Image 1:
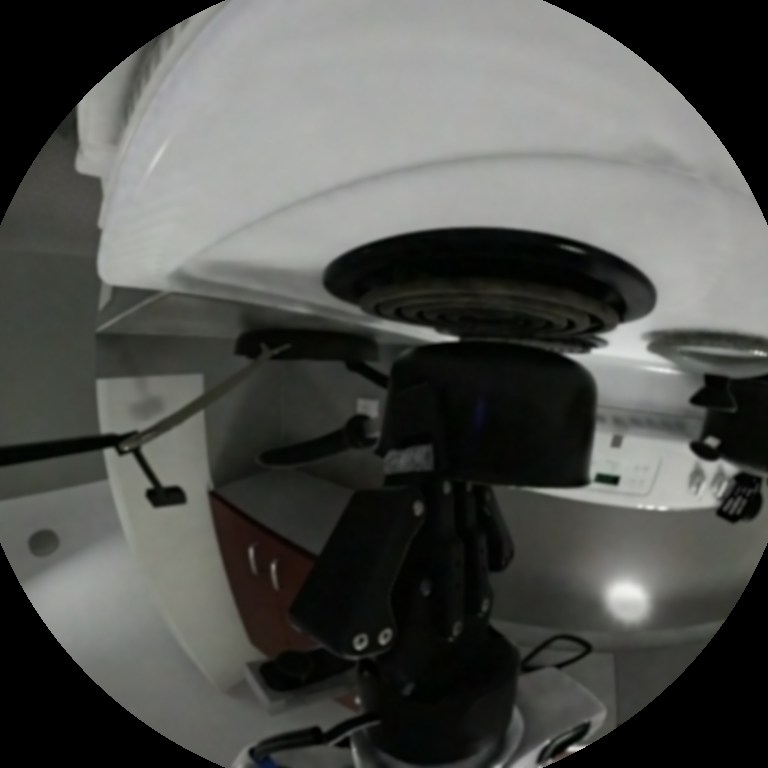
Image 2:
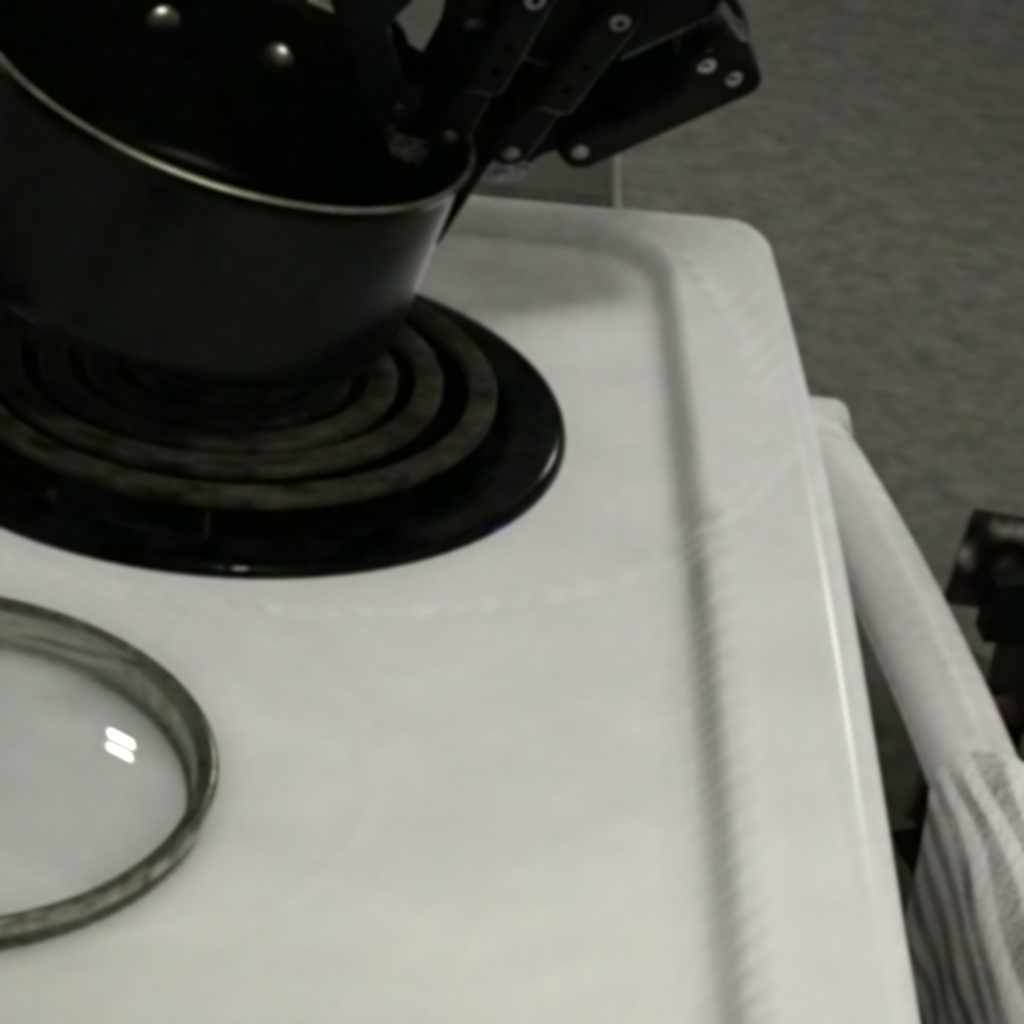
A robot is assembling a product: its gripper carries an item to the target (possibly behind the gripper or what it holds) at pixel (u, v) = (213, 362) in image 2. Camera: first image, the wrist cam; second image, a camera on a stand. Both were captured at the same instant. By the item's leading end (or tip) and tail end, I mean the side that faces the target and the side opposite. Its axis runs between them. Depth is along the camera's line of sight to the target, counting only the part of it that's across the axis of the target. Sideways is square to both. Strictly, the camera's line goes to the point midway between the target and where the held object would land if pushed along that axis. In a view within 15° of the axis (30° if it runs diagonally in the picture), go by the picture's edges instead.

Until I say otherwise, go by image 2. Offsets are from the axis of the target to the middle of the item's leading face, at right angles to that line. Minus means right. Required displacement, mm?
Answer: -17 mm

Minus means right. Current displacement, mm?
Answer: 17 mm

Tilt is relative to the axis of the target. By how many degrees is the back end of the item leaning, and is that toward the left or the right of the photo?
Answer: 14°, toward the right.

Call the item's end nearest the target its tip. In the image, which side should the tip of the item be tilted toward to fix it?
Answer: Right

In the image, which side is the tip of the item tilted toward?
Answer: Left

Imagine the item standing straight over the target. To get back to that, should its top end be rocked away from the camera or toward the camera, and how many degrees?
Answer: Away from the camera, 2 degrees.

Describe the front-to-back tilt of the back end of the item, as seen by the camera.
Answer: Leaning toward the camera

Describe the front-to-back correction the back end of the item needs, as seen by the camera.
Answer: Leaning away from the camera

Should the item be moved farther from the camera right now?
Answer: Yes
